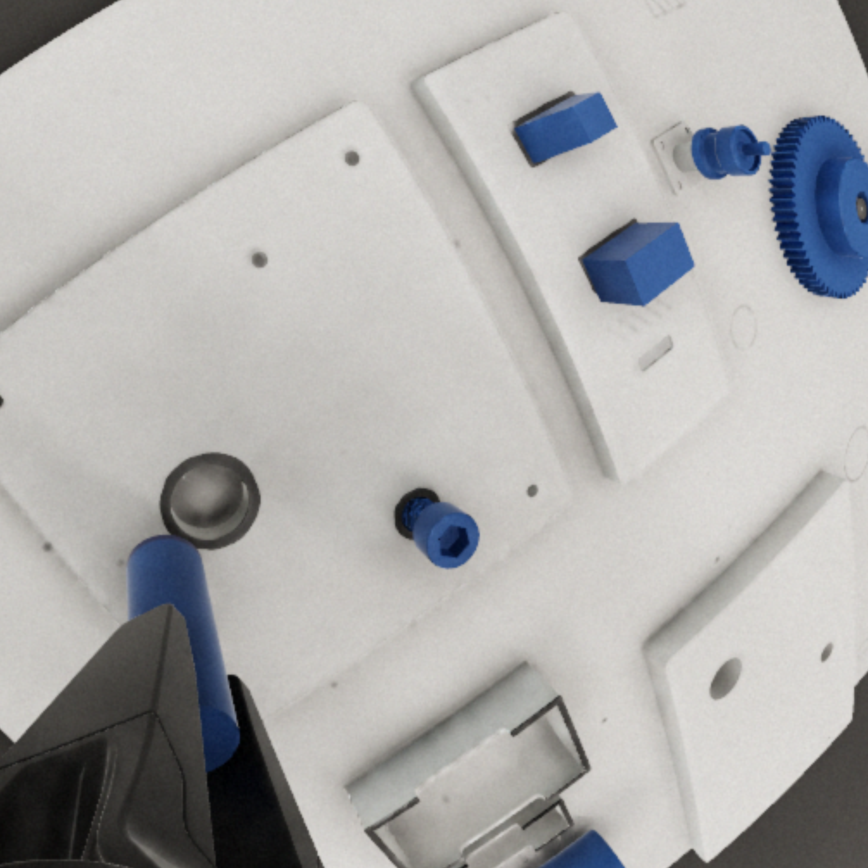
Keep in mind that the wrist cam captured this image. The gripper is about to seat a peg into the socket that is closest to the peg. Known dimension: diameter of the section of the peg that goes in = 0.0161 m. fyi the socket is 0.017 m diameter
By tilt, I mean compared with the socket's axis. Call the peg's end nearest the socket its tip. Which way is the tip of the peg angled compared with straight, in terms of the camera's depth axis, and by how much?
Toward the camera, 9°
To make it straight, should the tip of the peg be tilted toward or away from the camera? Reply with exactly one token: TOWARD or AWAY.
AWAY
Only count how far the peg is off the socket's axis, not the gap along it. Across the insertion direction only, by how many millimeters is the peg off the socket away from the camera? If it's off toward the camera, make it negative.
+8 mm
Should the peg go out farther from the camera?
No
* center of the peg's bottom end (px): (164, 566)
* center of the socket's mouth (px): (210, 503)
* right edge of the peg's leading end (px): (201, 557)
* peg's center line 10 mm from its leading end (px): (167, 594)
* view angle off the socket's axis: 19°
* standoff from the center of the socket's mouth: 8 mm
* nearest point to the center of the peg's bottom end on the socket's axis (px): (215, 515)
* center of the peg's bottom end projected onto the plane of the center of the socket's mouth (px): (161, 552)
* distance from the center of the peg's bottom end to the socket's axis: 15 mm
